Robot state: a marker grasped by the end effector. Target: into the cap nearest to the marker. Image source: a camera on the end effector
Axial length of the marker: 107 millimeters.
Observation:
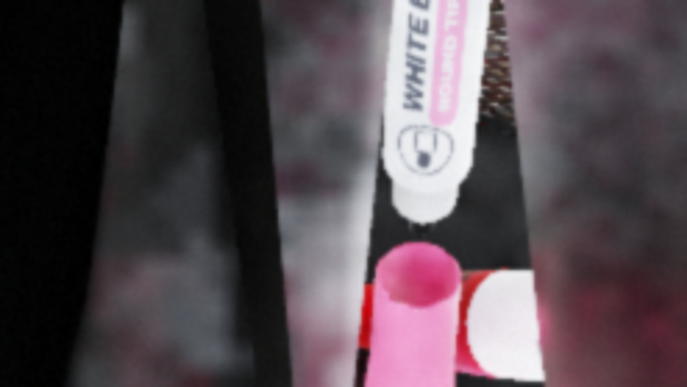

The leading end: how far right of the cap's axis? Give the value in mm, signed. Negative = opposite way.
0
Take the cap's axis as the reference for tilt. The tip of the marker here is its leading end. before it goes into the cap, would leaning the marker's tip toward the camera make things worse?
no
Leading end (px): [421, 234]
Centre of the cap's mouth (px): [418, 274]
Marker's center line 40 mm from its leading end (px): [439, 3]
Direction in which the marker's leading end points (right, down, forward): [-0.08, 0.73, 0.68]
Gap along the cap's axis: 7 mm
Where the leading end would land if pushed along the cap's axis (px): [418, 274]
